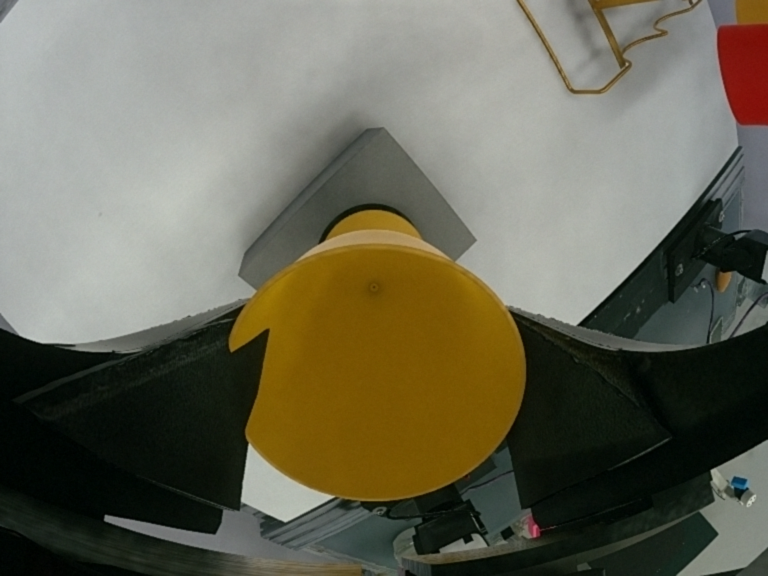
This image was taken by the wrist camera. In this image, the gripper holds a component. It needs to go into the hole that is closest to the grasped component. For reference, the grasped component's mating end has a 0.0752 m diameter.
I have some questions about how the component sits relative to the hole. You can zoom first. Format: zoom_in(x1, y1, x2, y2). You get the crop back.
zoom_in(270, 150, 630, 510)
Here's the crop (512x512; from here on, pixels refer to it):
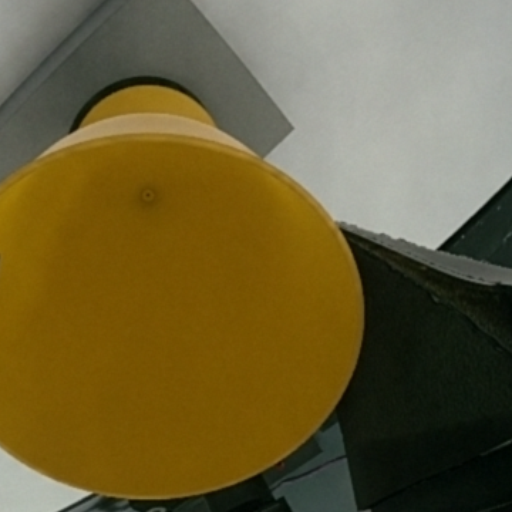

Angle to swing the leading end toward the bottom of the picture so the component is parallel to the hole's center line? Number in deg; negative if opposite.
-8.2
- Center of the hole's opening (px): x=142, y=151
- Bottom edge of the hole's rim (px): x=143, y=220
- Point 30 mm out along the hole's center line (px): x=157, y=172
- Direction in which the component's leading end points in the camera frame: [-0.03, -0.28, 0.96]
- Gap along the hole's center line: 15.2 mm
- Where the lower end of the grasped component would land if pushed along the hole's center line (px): x=140, y=151
